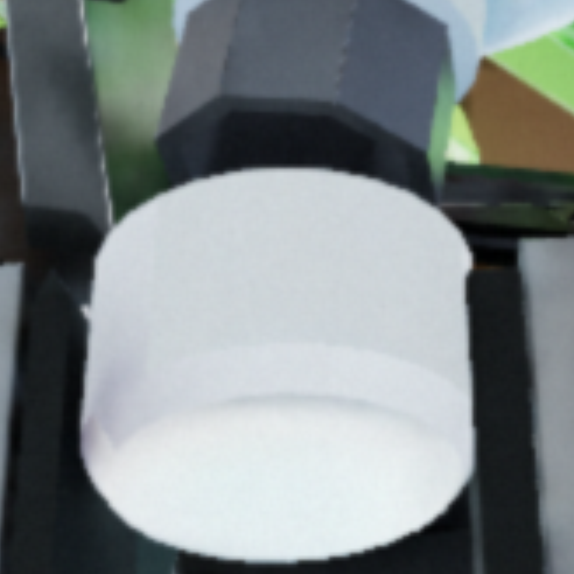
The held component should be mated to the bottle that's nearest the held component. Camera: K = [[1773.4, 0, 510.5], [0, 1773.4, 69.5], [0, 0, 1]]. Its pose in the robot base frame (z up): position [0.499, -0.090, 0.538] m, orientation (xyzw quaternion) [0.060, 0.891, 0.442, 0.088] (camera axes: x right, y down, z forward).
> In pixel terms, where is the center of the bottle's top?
(298,177)
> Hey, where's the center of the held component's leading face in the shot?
(286,281)
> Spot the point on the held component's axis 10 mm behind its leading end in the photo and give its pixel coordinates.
(285,434)
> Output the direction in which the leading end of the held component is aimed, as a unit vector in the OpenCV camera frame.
[-0.08, -0.76, 0.64]
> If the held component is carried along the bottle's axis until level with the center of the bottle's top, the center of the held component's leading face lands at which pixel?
(301,207)
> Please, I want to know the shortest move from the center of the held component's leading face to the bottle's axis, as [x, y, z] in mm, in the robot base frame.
[-0.7, -3.2, 0.0]
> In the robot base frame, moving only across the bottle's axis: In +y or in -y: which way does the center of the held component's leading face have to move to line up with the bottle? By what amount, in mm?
3 mm -y
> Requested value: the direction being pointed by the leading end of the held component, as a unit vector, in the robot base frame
[0.19, 0.03, -0.98]
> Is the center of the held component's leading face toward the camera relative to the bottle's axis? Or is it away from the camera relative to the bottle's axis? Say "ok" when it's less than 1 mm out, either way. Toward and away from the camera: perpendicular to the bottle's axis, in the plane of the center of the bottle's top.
away
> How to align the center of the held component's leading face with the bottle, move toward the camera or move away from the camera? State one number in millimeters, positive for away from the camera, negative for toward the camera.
-3
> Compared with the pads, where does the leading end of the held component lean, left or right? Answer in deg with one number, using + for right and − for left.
0
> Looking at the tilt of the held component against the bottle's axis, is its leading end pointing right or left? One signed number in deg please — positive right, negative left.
-10
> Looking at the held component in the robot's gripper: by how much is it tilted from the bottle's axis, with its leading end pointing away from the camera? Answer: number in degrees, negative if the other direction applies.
6
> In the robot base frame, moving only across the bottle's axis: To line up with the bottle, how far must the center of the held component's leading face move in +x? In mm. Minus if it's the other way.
-1
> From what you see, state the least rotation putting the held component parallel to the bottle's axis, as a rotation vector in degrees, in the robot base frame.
[-1, 11, 0]
